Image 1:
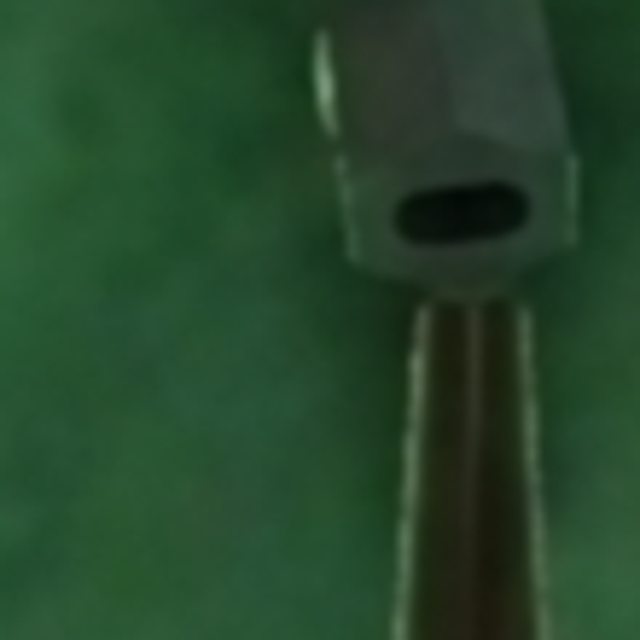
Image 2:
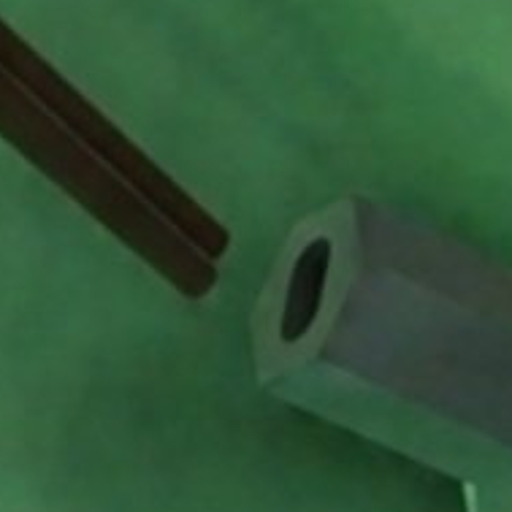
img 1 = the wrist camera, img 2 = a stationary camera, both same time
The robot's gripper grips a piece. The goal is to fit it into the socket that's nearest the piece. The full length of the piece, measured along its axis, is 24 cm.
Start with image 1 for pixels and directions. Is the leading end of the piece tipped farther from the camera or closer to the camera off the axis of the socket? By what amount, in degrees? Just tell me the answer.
Farther, 19°
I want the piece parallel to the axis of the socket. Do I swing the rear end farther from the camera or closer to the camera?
Farther
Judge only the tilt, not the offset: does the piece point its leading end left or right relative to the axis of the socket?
Right
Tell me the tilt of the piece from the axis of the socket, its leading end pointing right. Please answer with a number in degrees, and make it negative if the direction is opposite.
4
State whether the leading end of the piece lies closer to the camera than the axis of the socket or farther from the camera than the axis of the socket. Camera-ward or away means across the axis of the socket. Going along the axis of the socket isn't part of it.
Farther
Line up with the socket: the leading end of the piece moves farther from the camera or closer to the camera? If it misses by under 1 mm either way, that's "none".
Closer
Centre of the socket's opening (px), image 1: [461, 214]
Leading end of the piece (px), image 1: [472, 316]
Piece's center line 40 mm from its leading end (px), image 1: [470, 612]
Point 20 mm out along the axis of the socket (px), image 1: [493, 400]
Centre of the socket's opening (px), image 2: [305, 289]
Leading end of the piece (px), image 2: [208, 265]
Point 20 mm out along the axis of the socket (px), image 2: [112, 200]
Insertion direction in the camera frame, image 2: [0.83, 0.38, 0.41]
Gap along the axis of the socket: 8 mm
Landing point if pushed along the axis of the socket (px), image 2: [282, 299]
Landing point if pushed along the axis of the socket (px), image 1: [461, 247]
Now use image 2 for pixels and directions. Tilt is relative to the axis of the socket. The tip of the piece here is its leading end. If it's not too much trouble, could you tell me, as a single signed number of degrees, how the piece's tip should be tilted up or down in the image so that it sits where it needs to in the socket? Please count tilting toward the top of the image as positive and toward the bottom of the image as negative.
+14°
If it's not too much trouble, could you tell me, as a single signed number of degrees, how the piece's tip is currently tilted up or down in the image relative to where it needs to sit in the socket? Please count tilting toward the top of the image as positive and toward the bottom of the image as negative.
-14°
